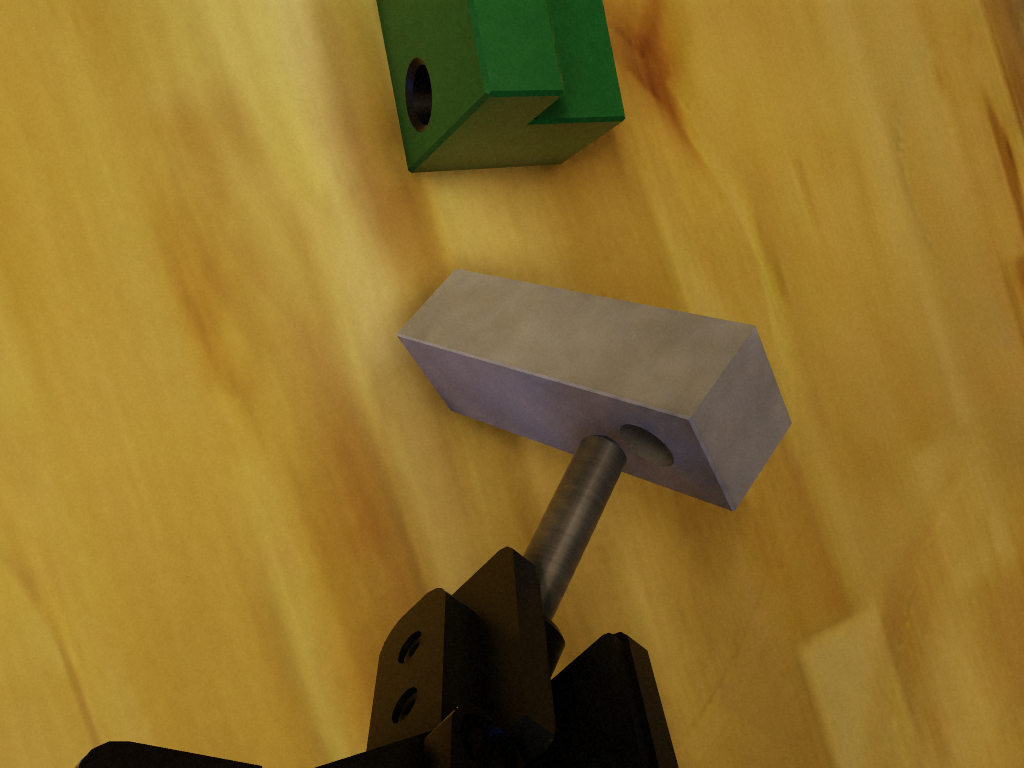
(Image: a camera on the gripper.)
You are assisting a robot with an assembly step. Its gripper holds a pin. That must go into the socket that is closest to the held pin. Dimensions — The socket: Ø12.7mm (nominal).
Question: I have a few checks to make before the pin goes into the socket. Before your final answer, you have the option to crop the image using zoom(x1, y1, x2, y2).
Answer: zoom(470, 350, 760, 640)
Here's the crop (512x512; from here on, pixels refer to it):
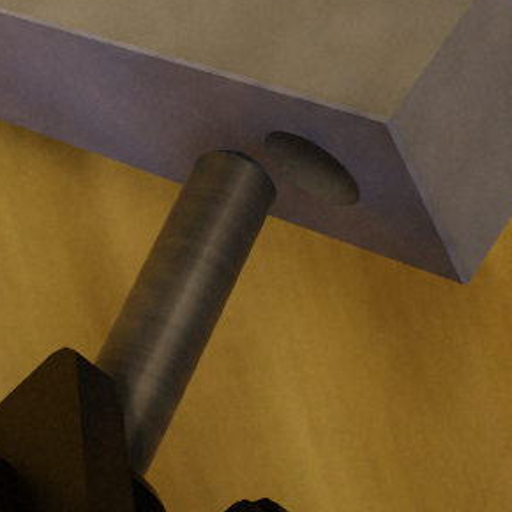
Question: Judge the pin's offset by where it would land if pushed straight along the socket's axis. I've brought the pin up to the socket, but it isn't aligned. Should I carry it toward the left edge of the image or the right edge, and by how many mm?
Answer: The right edge, 6 mm
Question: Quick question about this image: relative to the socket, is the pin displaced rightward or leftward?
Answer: It's displaced leftward.
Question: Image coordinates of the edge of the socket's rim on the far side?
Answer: [298, 185]
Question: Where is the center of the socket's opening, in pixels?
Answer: [311, 168]
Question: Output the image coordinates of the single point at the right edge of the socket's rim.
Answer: [357, 202]
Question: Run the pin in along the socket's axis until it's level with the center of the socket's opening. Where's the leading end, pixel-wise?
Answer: [264, 137]
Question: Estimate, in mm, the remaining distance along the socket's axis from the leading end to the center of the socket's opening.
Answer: 5 mm
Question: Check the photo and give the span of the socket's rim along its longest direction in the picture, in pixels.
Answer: 113 px
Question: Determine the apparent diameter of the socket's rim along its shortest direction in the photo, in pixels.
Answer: 44 px
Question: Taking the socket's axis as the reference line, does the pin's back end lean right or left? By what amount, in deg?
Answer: right, 9 deg
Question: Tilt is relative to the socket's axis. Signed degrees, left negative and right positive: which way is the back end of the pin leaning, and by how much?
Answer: +9°
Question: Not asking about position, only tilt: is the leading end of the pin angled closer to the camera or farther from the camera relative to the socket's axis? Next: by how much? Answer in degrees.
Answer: farther, 8 deg
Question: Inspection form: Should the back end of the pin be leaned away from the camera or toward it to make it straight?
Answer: The back end should be leaned 8° away from the camera.
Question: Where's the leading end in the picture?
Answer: [240, 169]
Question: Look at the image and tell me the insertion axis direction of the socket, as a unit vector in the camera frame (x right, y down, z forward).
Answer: [0.59, -0.72, 0.37]
